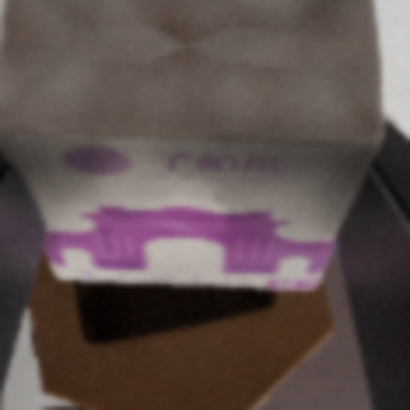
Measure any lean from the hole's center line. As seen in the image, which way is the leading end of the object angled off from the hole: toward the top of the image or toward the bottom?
bottom

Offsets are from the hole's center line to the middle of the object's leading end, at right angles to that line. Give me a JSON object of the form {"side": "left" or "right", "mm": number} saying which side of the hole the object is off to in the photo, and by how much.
{"side": "right", "mm": 7.5}

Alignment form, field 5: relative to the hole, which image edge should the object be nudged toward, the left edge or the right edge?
Left edge

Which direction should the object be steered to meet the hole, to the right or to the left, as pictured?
It should be steered to the left.

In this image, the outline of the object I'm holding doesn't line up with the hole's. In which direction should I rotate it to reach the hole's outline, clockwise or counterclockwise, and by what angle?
Counterclockwise, 14°.

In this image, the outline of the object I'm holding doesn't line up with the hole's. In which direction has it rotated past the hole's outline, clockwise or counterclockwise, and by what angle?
Clockwise, 14°.

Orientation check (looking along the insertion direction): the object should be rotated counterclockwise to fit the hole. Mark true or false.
True

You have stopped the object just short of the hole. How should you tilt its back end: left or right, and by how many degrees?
Left, 2°

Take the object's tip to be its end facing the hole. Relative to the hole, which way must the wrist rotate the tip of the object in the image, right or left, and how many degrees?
Right, 2 degrees
